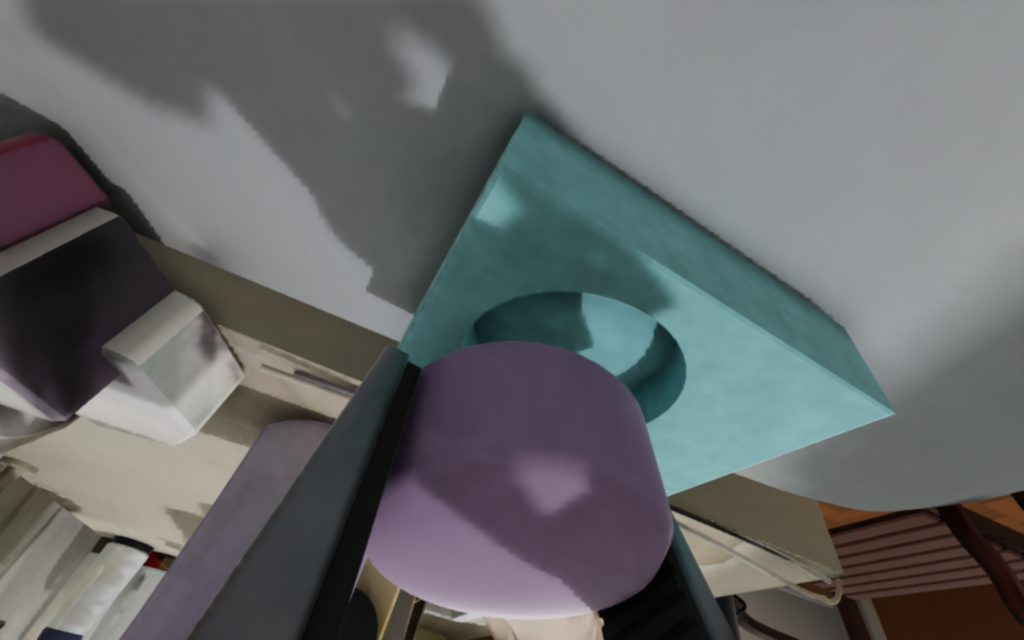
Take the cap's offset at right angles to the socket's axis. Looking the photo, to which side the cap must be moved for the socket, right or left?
Right

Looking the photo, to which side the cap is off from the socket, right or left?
Left

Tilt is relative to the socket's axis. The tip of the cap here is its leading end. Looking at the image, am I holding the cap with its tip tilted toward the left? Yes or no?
Yes

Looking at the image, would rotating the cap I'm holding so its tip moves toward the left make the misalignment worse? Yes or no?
Yes

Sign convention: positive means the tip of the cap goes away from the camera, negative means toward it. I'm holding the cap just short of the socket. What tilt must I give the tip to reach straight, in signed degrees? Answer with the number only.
-10

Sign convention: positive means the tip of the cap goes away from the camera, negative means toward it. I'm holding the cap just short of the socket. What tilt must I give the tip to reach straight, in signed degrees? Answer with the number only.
-10
